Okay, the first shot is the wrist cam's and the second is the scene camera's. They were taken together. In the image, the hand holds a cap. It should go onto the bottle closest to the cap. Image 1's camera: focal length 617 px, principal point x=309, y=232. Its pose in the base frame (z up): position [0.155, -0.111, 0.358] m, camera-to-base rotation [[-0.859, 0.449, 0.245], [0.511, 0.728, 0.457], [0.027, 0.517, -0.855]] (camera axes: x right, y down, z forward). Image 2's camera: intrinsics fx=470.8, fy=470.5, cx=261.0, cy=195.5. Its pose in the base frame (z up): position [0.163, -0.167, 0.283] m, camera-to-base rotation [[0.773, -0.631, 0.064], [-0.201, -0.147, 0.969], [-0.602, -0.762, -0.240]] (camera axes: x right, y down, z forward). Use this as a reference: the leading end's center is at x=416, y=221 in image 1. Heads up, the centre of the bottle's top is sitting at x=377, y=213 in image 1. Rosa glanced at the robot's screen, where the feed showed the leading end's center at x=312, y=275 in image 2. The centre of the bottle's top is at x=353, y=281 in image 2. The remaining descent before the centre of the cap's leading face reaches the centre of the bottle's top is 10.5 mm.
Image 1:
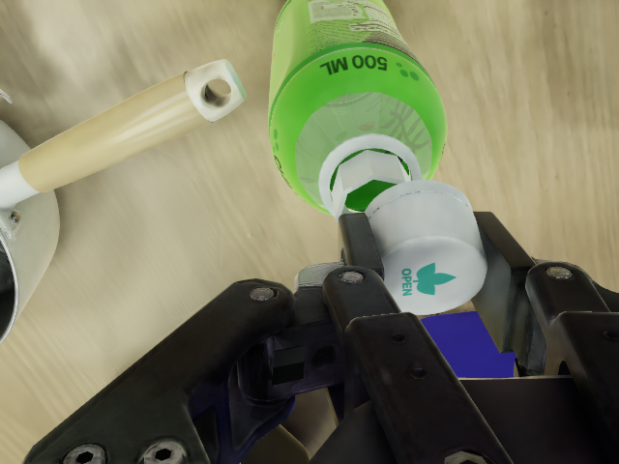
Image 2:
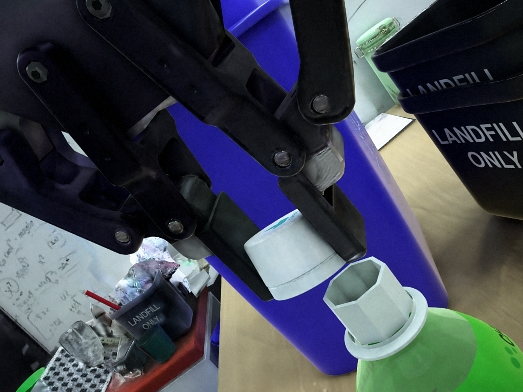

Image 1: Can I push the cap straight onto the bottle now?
Not yet. Tilt the cap's back end 5 degrees right and 13 degrees toward the camera, pivoting on its leading end. Move the cap 9.6 mm left. Then push it straight on.
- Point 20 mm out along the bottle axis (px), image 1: x=386, y=250
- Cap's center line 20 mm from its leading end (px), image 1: x=427, y=277
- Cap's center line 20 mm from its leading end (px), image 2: x=281, y=224
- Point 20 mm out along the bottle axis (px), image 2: x=319, y=237
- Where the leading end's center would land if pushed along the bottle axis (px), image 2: x=330, y=297
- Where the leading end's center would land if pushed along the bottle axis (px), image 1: x=409, y=202
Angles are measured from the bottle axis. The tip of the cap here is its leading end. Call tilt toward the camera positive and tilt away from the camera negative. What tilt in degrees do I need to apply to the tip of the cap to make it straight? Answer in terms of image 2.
-12°
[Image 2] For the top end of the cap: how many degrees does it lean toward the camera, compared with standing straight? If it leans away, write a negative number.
-12°
